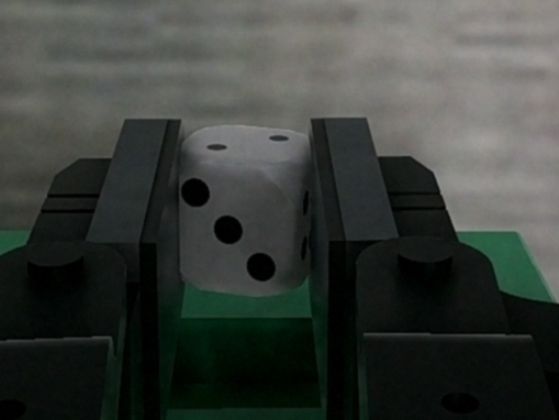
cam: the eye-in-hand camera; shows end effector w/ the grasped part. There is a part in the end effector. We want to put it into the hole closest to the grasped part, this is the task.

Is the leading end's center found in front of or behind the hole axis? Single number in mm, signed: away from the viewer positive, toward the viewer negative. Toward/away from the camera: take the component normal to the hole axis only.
-0.6

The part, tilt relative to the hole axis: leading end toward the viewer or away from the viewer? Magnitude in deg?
4 degrees toward

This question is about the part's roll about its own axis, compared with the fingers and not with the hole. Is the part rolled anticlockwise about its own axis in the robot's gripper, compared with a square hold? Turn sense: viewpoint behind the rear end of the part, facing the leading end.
no

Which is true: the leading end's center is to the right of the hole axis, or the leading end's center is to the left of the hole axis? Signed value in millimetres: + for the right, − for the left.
-0.4

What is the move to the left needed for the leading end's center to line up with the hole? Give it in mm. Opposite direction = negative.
-0.4

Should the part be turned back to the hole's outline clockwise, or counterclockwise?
counterclockwise

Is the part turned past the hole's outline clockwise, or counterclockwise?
clockwise

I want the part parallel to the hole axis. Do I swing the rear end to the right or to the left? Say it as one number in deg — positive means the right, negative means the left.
0

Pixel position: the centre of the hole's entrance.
(245, 360)

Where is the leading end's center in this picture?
(244, 271)

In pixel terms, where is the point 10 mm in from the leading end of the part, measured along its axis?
(247, 191)

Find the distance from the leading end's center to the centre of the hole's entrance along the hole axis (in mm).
12.2

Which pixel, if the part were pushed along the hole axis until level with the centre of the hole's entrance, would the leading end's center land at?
(242, 362)

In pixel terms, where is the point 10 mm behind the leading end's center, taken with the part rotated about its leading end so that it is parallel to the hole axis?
(247, 194)

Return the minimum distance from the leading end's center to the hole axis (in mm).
0.7
